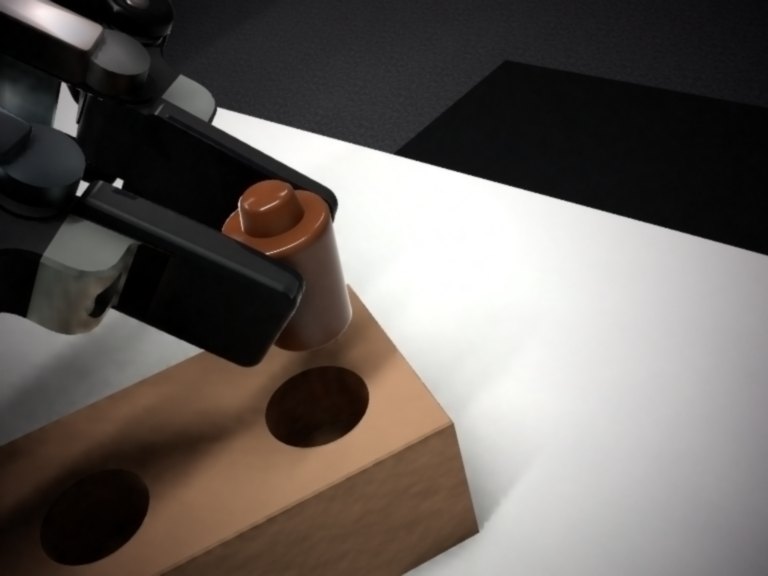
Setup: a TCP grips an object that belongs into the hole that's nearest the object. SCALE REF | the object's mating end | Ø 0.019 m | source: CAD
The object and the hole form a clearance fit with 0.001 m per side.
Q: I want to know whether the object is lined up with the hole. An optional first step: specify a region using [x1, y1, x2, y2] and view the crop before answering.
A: [200, 80, 650, 530]
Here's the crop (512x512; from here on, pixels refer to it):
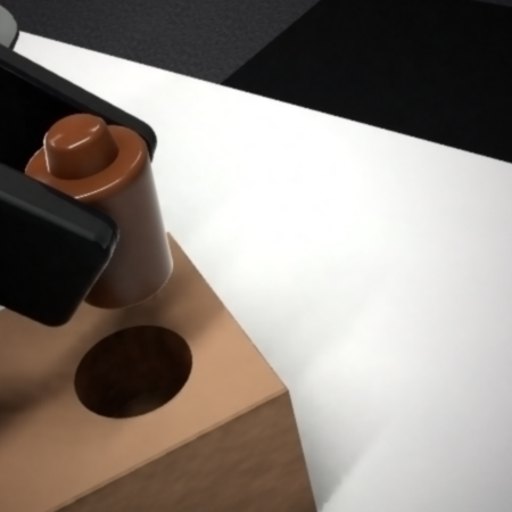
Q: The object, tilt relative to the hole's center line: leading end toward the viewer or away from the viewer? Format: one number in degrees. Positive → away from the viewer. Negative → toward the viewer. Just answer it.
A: -1
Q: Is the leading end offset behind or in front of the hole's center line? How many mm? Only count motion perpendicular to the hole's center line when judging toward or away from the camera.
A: Behind, 6.0 mm
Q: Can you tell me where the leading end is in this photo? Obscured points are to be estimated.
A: (124, 275)
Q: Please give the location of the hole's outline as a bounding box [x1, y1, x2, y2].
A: [74, 325, 192, 418]
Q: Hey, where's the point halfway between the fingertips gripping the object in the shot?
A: (108, 227)
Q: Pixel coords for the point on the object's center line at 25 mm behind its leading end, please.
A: (82, 154)
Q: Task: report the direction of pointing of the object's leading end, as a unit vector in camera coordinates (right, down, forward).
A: [0.20, 0.76, 0.62]
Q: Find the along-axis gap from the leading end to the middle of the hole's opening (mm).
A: 15.8 mm
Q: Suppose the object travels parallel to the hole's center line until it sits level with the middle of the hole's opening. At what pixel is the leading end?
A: (147, 338)
